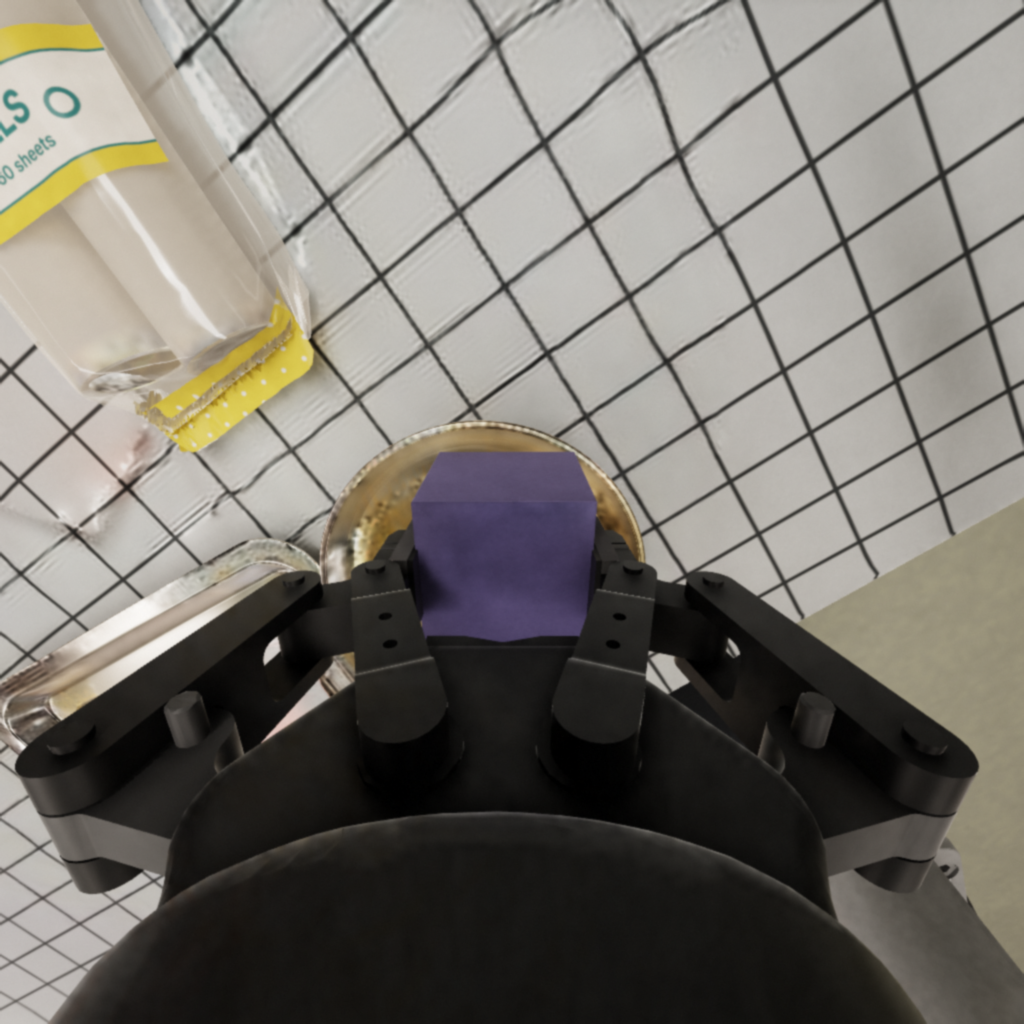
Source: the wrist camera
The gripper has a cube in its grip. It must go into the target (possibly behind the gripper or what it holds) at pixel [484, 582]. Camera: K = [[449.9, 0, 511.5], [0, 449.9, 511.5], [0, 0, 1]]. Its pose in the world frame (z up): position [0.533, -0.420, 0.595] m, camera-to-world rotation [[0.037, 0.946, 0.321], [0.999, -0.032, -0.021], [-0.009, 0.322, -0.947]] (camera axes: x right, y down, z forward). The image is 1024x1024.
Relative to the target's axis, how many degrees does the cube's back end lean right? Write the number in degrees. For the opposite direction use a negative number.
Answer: 1
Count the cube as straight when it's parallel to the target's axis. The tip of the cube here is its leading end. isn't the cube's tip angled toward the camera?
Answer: yes
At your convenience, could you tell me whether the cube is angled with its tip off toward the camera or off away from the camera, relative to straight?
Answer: Toward
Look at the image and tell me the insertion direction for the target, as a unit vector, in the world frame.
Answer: [0.00, 0.00, -1.00]
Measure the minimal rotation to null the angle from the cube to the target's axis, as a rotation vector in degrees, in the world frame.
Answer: [0, -4, 0]
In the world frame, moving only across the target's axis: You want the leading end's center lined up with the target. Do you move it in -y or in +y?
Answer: -y
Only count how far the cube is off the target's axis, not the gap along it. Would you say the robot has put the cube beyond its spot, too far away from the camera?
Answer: No
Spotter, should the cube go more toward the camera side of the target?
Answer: No
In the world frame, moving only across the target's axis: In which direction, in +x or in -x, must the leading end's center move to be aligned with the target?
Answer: +x
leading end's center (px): (506, 512)
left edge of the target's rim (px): (329, 565)
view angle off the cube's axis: 23°
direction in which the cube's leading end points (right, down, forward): [0.00, -0.39, 0.92]
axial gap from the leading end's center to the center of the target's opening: 7 mm
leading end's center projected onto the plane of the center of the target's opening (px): (506, 507)
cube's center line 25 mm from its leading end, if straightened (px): (505, 536)
